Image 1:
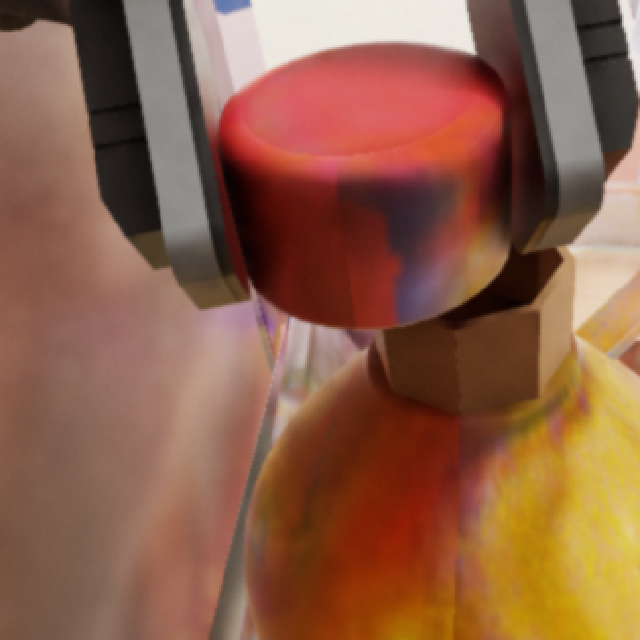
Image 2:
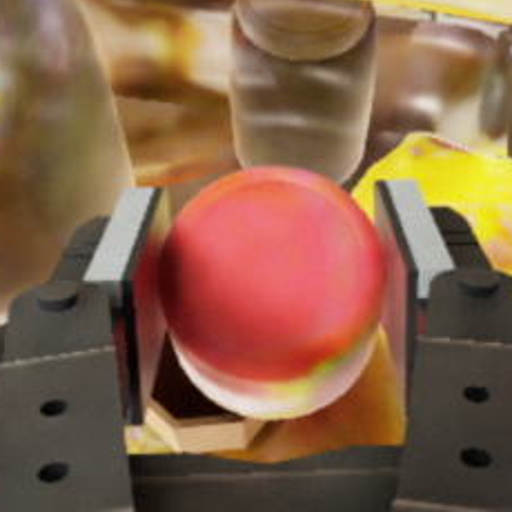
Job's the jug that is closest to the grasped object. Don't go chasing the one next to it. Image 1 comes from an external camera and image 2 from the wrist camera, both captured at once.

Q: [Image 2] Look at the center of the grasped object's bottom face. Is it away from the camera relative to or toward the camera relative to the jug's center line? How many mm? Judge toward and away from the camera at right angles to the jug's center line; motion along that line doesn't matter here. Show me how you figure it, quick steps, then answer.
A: Image 2: leading end at (274, 314), jug at (204, 342)
Image 1: leading end at (378, 250), jug at (465, 260)
Let g be the gap along the axis, d the offset away from image 2's camera, and s the offset to the right in image 2
s ≈ 12.6 mm
In image 2 it looks 2.1 mm out along the axis: 0.35 g + 0.93 d - 0.1 s = 2.1
In image 1 it looks 2.2 mm out along the axis: 0.81 g - 0.57 d - 0.16 s = 2.2
Solving: g = 6.1 mm, d = 1.3 mm
Answer: 1.3 mm away

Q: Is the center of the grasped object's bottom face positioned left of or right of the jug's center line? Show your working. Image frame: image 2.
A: Leading end at (274, 314), jug at (204, 342)
Gap along the axis ≈ 6.2 mm
Pushed straight on, it lands at (274, 327)
Its miss has a component of 71.2 px right
Scale that way ≈ 5.66 px/mm
Offset = 71.2 / 5.66 = 12.6 mm
Answer: right

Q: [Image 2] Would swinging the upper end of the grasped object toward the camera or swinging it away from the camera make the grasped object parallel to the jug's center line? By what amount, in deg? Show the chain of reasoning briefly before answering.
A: Leading end at (274, 314)
20 mm back along its center line: (273, 265)
If it were straight, that would be at (273, 264)
The difference has a component of 1.4 px toward the camera
At about 5.99 px/mm, that's 1.4 / 5.99 = 0.2 mm
Its upper end leans asin(0.2 / 20) = 1° that way, so its leading end points away from the camera
Answer: 1° away
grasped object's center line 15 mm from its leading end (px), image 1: (364, 150)
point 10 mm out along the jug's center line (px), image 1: (462, 199)
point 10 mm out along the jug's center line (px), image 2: (200, 321)
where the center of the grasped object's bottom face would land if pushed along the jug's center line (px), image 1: (383, 287)
